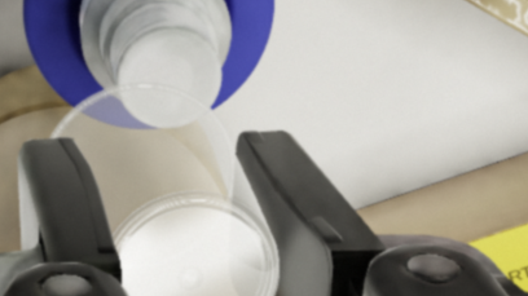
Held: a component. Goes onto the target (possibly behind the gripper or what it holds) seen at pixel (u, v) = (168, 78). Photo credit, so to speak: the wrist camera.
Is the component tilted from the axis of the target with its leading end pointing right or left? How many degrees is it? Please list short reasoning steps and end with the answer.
Leading end at (137, 176)
30 mm back along its center line: (184, 267)
If it were straight, that would be at (152, 263)
The difference has a component of 30.8 px right
At about 8.64 px/mm, that's 30.8 / 8.64 = 3.6 mm
Its back end leans asin(3.6 / 30) = 7° that way, so its leading end points left
So: 7 degrees left

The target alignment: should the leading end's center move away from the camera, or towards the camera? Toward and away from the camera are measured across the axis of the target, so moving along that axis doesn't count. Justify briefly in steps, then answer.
Leading end at (137, 176), target at (168, 78)
Gap along the axis ≈ 39.2 mm
Pushed straight on, it lands at (123, 96)
Its miss has a component of 7.5 px away from the camera
Scale that way ≈ 5.8 px/mm
Offset = 7.5 / 5.8 = 1.3 mm
So: towards

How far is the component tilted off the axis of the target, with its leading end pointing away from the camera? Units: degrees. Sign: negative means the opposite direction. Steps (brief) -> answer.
If it were straight, the component would be seen about 20° from end-on
It's seen about 23° from end-on
Its back end leans 23 - 20 = 3° away from the camera, so its leading end points towards the camera
So: -3
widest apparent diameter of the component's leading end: 201 px
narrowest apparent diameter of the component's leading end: 182 px
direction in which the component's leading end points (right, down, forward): [-0.05, -0.33, 0.94]
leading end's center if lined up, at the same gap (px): (191, 155)
